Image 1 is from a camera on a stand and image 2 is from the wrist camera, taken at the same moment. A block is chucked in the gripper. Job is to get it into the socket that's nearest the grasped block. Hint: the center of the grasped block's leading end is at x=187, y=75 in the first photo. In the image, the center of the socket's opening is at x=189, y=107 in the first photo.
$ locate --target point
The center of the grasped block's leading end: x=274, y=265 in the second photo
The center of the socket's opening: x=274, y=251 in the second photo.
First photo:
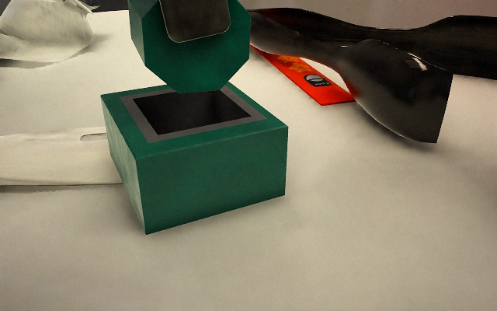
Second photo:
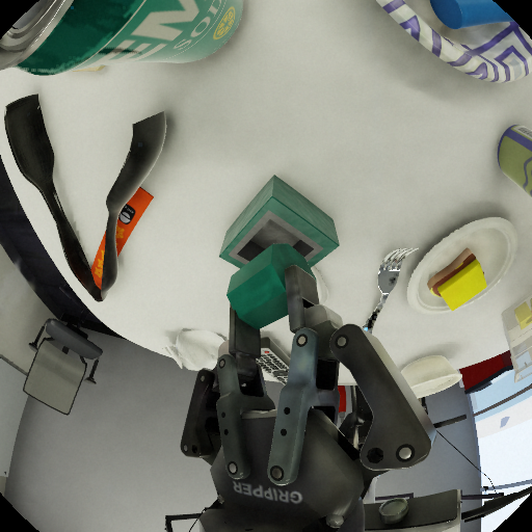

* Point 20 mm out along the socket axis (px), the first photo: x=186, y=62
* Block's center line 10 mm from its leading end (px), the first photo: x=186, y=51
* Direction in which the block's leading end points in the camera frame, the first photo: [-0.04, 0.87, 0.49]
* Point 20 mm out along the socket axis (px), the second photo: x=273, y=271
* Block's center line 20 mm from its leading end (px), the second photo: x=272, y=287
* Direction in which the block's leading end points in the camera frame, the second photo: [0.09, -0.69, 0.72]
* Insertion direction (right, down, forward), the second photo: [0.07, -0.71, 0.70]
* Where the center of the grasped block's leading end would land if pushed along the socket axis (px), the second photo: x=275, y=251
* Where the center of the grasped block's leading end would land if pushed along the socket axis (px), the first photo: x=189, y=107
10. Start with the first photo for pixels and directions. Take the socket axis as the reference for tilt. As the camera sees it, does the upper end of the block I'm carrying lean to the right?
Yes
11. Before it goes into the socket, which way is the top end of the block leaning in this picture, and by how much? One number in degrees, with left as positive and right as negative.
-2°
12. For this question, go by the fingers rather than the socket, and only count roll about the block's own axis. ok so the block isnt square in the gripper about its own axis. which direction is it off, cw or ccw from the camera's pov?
ccw
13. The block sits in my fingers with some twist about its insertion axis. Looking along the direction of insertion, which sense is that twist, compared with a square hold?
Counterclockwise
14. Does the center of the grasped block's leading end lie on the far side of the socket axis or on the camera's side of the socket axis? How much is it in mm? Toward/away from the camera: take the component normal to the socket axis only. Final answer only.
0.5 mm to the camera's side
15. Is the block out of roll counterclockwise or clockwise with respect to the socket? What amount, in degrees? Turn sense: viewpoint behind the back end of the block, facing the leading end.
6° clockwise
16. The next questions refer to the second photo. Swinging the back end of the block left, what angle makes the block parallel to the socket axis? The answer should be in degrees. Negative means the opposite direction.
-1
